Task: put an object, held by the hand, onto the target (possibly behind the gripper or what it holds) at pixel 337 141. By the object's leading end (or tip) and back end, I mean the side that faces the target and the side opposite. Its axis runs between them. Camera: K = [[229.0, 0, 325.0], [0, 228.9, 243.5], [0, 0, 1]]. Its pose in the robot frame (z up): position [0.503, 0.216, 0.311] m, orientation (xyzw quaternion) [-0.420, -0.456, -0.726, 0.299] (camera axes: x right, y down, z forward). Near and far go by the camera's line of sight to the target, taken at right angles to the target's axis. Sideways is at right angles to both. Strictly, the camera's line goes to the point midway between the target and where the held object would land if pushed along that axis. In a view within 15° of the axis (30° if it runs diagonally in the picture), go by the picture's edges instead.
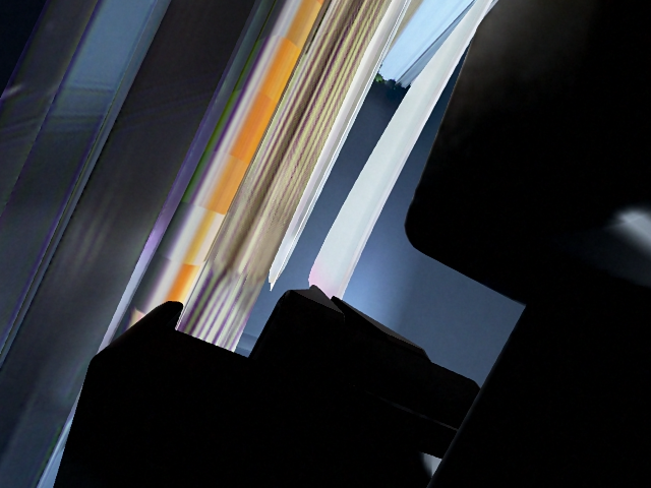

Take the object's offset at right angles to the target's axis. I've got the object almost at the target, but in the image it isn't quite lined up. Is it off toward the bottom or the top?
bottom
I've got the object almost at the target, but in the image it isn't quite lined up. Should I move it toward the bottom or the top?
top
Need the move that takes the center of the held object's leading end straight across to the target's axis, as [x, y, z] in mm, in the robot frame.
[-9.7, 10.2, 0.0]
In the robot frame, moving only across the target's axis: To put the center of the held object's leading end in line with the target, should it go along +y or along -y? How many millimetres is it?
Unclear from this view: probably between 16.0 mm -y and 14.0 mm +y. A closer look or another angle would help.
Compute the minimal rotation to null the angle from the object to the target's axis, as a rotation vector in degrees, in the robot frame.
[-4, 0, 0]
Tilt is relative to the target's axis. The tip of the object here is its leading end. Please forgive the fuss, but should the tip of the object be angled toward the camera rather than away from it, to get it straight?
Yes
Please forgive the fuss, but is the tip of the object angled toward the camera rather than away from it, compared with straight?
No
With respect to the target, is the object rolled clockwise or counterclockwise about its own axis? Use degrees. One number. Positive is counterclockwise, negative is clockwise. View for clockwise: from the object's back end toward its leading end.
3.6
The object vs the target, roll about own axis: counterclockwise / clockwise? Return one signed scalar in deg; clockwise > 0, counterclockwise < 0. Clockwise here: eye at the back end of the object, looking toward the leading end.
-3.6
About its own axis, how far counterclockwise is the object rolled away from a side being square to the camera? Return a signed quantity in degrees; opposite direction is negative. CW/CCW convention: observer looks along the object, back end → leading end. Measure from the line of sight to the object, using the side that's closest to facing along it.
-14.1
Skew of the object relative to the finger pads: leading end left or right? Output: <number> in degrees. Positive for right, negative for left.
-89.3
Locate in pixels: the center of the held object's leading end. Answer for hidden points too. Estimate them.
(367, 175)
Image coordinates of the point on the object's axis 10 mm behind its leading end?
(379, 182)
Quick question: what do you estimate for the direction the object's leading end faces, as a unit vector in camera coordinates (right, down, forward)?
[-0.88, -0.44, -0.17]
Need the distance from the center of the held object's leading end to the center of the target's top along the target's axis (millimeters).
28.1
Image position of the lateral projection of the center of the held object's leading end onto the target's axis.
(371, 161)
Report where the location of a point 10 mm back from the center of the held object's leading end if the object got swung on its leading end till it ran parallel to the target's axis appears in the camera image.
(378, 182)
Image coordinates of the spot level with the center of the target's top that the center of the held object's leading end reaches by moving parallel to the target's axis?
(331, 155)
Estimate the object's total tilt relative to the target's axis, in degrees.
4.0
